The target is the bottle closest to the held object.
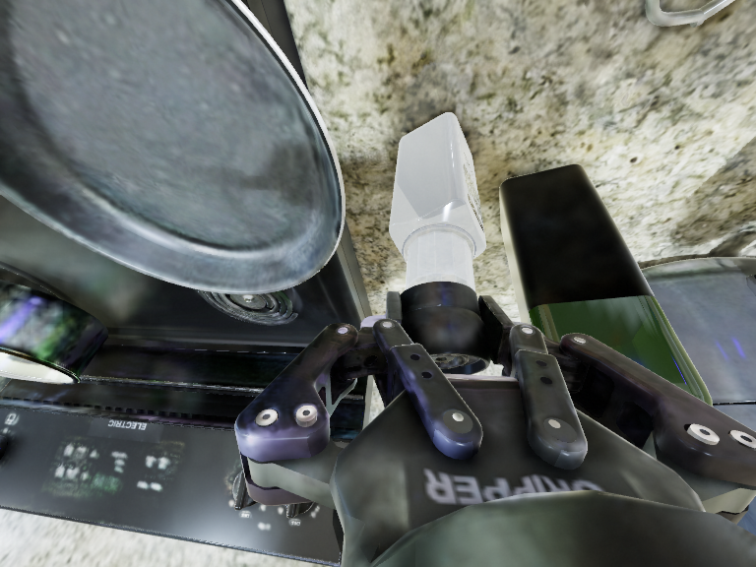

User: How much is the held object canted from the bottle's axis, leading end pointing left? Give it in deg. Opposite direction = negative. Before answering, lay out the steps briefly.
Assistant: Leading end at (435, 301)
30 mm back along its center line: (440, 350)
If it were straight, that would be at (436, 348)
The difference has a component of 3.9 px right
At about 1.9 px/mm, that's 3.9 / 1.9 = 2.1 mm
Its back end leans asin(2.1 / 30) = 4° that way, so its leading end points left
Answer: +4
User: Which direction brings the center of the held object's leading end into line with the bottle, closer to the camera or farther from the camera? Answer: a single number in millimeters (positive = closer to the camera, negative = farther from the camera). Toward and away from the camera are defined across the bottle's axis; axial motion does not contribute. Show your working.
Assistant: Leading end at (435, 301), bottle at (438, 293)
Gap along the axis ≈ 4.8 mm
Pushed straight on, it lands at (435, 295)
Its miss has a component of 1.6 px farther from the camera
Scale that way ≈ 0.95 px/mm
Offset = 1.6 / 0.95 = 1.7 mm
Answer: +1.7
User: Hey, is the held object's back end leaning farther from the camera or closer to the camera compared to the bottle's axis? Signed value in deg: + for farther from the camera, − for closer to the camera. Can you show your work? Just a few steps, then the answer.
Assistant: If it were straight, the held object would be seen about 56° from end-on
It's seen about 63° from end-on
Its back end leans 63 - 56 = 7° farther from the camera, so its leading end points closer to the camera
Answer: +7
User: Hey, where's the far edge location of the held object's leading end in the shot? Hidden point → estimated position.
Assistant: (436, 318)
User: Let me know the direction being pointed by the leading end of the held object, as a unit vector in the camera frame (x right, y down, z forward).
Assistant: [0.02, -0.85, 0.52]
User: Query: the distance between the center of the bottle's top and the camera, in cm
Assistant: 17.8 cm
